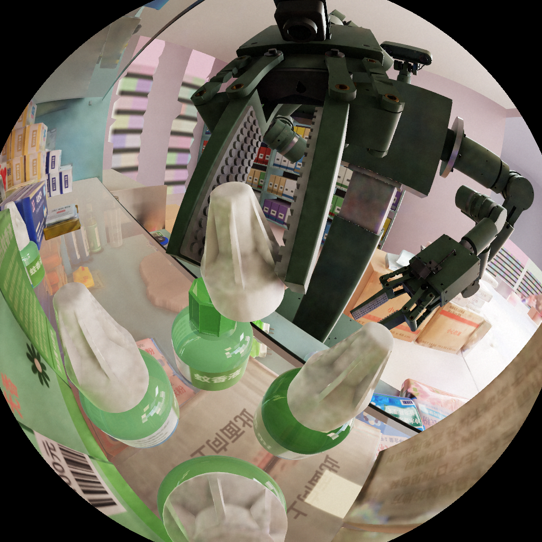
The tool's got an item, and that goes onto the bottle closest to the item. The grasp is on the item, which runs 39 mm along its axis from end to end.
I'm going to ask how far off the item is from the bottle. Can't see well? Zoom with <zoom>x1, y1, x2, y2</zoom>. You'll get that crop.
<zoom>170, 110, 400, 340</zoom>
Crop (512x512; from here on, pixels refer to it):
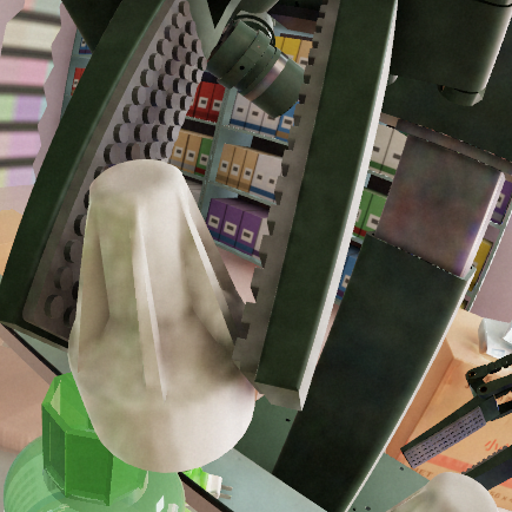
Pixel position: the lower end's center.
(171, 398)
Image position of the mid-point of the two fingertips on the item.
(159, 344)
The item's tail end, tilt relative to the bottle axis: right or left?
left
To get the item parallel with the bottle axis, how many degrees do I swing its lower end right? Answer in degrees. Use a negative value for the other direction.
-15
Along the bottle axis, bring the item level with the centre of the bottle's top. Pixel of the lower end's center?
(165, 428)
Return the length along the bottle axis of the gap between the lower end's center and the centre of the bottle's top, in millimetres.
7
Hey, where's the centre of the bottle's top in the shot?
(101, 400)
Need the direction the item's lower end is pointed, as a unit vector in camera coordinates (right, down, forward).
[0.01, 0.65, 0.76]
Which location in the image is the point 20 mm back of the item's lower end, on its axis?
(155, 308)
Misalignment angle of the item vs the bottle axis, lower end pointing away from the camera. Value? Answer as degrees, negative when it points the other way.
18
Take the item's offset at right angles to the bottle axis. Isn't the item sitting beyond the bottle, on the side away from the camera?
No
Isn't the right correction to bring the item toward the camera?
No
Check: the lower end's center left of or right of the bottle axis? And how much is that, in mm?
12 mm right
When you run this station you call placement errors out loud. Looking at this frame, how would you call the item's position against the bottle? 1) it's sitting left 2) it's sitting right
2
